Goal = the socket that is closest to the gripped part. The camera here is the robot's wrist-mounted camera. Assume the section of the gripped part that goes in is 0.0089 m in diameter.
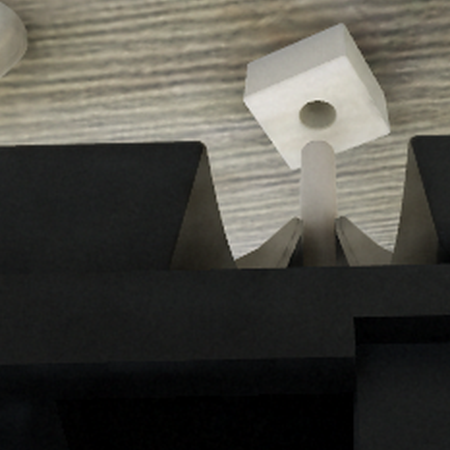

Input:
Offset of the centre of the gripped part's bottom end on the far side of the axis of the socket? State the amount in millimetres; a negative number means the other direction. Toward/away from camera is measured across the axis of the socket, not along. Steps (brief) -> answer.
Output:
Leading end at [317, 151], socket at [317, 116]
Gap along the axis ≈ 4.8 mm
Pushed straight in, it lands at [317, 138]
Its miss has a component of 21.8 px away from the camera
Scale that way ≈ 2.89 px/mm
Offset = 21.8 / 2.89 = 7.5 mm
So: +7.5
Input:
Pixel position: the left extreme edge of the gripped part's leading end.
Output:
[300, 152]
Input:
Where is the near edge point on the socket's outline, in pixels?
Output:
[317, 101]
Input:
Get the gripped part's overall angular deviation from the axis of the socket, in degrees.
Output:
1°
